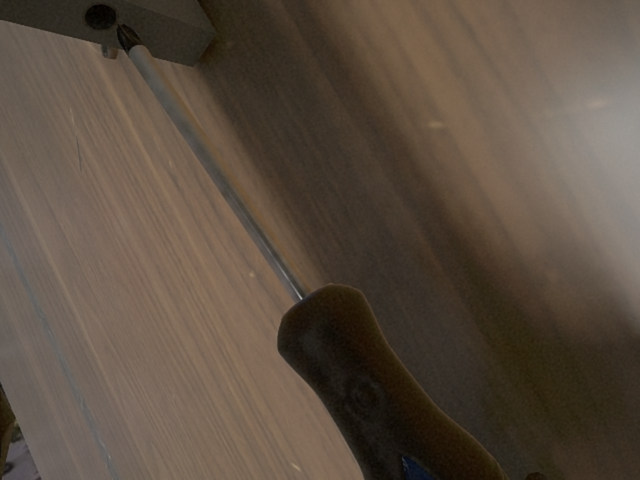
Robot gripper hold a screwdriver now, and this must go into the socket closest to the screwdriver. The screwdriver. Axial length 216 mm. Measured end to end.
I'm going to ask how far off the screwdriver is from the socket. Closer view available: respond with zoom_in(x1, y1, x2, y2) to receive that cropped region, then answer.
zoom_in(50, 0, 160, 110)
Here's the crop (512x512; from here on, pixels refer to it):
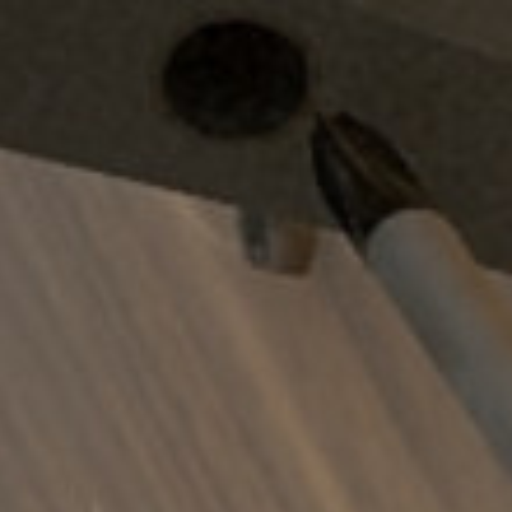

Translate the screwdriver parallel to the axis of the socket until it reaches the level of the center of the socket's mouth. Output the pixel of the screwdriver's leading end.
(289, 58)

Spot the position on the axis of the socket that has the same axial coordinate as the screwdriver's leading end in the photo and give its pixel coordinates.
(274, 147)

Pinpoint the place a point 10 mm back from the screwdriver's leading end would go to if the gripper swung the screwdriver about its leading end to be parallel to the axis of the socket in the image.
(393, 241)

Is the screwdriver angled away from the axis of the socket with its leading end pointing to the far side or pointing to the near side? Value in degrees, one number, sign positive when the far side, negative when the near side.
0.4

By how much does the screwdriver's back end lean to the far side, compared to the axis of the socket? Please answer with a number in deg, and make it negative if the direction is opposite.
-0.4

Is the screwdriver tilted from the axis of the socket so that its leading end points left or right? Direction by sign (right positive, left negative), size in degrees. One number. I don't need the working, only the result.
-4.0

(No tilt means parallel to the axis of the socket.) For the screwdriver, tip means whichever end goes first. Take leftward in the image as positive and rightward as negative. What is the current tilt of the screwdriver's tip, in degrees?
4.0°

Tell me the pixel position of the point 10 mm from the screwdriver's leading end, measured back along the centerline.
(402, 236)

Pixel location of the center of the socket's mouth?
(237, 81)

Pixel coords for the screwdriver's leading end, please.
(327, 124)

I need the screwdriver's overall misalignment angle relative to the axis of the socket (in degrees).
4.1
